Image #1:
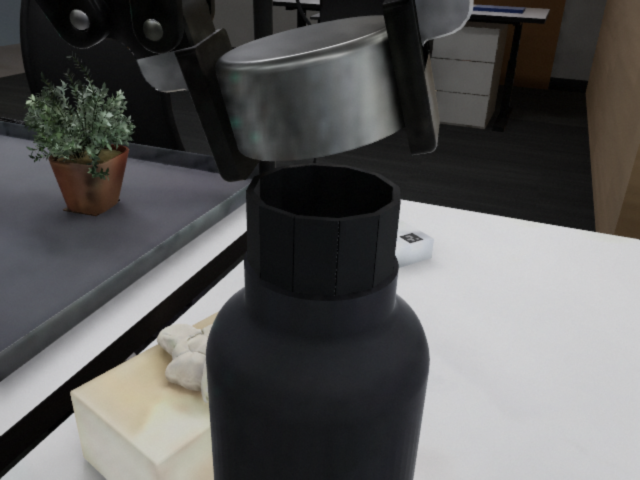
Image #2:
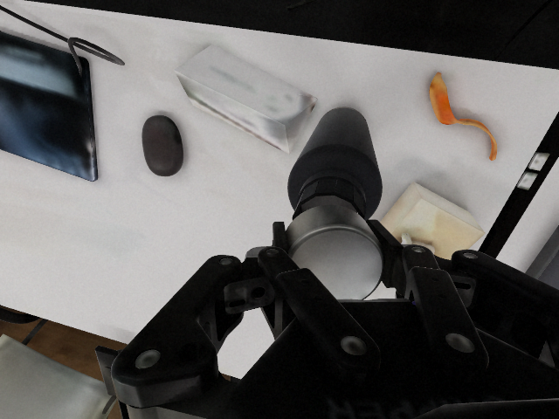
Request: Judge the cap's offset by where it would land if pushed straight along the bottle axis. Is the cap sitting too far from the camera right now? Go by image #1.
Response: Yes
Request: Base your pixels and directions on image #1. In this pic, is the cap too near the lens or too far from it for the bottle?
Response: Too far
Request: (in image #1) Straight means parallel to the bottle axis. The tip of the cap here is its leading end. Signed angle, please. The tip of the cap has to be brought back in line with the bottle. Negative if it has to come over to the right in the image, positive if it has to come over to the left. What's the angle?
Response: 13.6°
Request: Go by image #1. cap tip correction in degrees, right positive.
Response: -13.6
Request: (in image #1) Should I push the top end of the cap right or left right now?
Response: Right
